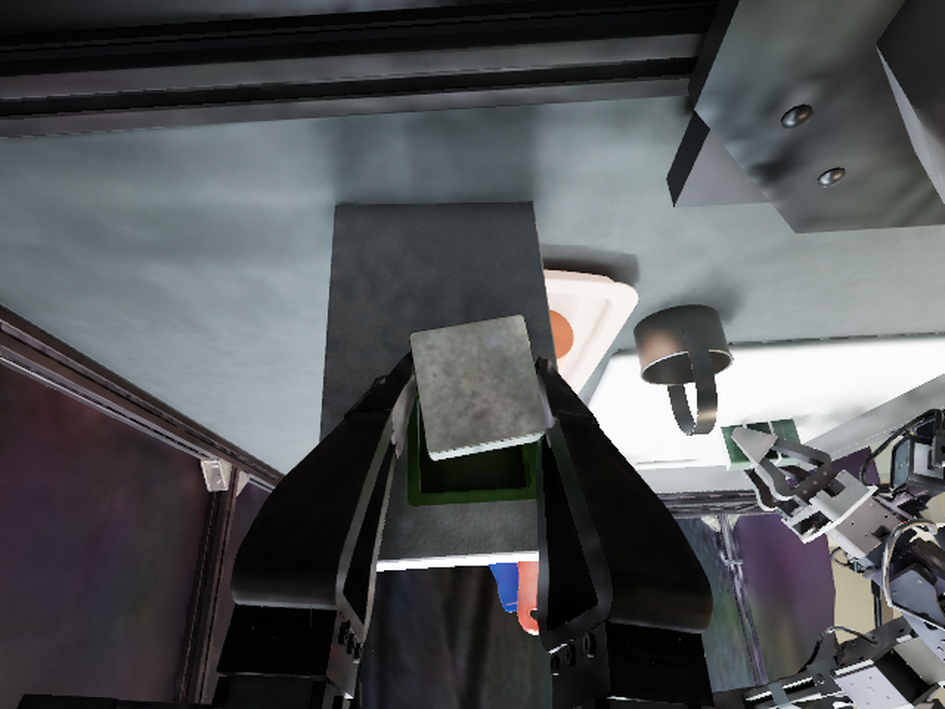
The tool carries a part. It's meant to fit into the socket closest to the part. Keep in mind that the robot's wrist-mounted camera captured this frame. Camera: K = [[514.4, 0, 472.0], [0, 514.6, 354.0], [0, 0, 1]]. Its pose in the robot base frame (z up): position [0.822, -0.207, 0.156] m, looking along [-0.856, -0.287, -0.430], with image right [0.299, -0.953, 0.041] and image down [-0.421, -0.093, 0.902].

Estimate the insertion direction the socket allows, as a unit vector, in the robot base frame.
[-0.97, -0.26, 0.00]
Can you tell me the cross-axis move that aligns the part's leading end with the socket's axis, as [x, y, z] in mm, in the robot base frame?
[-0.2, 0.9, 10.6]
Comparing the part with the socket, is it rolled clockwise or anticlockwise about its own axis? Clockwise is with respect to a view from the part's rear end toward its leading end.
Anticlockwise
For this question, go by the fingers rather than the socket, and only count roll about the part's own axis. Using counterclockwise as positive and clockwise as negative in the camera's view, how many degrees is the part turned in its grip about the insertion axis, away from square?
+14°
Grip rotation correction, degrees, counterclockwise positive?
-14°
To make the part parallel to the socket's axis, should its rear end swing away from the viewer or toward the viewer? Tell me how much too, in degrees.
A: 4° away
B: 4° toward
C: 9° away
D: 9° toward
C
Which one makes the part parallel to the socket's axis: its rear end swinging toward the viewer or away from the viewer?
Away
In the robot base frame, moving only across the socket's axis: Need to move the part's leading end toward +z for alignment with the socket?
Yes
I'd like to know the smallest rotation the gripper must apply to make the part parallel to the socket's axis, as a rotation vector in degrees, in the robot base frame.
[-2, 9, -1]
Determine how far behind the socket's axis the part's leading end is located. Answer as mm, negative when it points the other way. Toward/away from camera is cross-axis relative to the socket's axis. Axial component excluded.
10.6
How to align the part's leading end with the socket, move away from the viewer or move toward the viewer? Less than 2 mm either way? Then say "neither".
Toward
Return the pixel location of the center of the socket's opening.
(472, 433)
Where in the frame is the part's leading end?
(474, 395)
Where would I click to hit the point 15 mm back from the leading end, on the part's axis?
(476, 385)
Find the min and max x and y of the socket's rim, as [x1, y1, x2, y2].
[416, 380, 531, 494]
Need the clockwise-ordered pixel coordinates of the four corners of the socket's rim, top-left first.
(416, 384), (519, 380), (531, 487), (418, 494)
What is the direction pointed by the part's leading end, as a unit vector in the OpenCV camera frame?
[-0.03, 0.28, 0.96]
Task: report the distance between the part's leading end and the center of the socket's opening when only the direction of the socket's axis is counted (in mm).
9.1
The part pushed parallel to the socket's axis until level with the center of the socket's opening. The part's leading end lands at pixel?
(473, 404)
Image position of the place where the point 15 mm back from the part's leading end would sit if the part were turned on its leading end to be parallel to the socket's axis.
(477, 378)
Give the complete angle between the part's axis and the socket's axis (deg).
9
